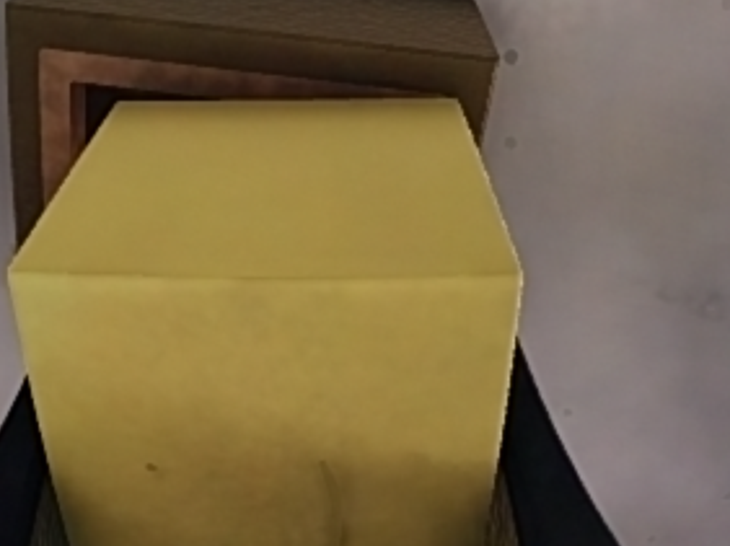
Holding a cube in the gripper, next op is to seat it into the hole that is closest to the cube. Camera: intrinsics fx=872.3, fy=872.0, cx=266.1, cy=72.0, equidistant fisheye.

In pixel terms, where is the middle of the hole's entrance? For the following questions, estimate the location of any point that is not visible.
[226, 243]
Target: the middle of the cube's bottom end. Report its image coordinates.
[289, 249]
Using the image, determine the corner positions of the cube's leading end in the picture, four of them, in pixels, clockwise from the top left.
[115, 100], [458, 96], [440, 373], [146, 371]
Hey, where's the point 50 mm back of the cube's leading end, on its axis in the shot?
[273, 428]
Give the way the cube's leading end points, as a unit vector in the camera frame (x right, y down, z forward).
[0.07, -0.31, 0.95]
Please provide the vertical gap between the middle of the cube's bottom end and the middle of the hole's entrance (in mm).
3.2 mm
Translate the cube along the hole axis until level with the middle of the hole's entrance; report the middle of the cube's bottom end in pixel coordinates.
[290, 239]
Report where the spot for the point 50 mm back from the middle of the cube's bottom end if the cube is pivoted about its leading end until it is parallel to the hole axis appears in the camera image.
[267, 448]
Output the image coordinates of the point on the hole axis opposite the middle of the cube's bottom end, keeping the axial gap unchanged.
[224, 253]
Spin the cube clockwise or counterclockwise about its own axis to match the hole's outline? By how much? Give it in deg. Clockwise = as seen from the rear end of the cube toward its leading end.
Clockwise, 7°
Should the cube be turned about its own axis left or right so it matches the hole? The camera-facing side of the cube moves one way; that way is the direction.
Right
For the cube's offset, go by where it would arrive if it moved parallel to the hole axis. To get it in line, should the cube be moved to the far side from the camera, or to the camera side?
To the far side from the camera, 3.2 mm.
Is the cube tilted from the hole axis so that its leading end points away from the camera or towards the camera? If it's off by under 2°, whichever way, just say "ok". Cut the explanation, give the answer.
Away
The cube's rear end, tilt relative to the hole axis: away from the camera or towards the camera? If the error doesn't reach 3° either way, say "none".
Towards
